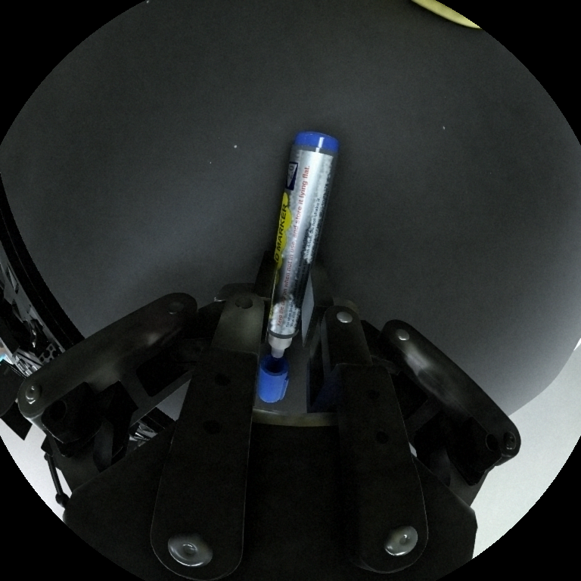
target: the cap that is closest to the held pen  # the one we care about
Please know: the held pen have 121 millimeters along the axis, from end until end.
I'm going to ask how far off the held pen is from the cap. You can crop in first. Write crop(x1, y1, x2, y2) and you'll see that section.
crop(220, 300, 320, 400)
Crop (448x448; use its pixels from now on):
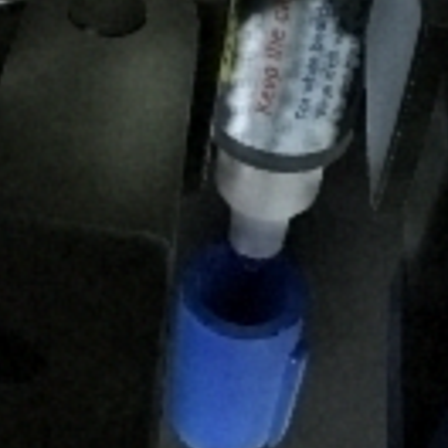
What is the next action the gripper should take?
It's lined up and straight, so guide it straight in.
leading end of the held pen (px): (250,267)
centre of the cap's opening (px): (244,287)
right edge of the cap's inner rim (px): (292,295)
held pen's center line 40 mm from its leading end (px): (293,37)
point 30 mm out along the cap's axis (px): (271,126)
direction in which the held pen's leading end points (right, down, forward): [-0.16, 0.83, 0.53]
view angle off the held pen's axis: 40°
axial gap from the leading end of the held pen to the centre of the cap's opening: 2 mm
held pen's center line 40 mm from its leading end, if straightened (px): (290,34)
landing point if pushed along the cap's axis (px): (249,276)
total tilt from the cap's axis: 1°
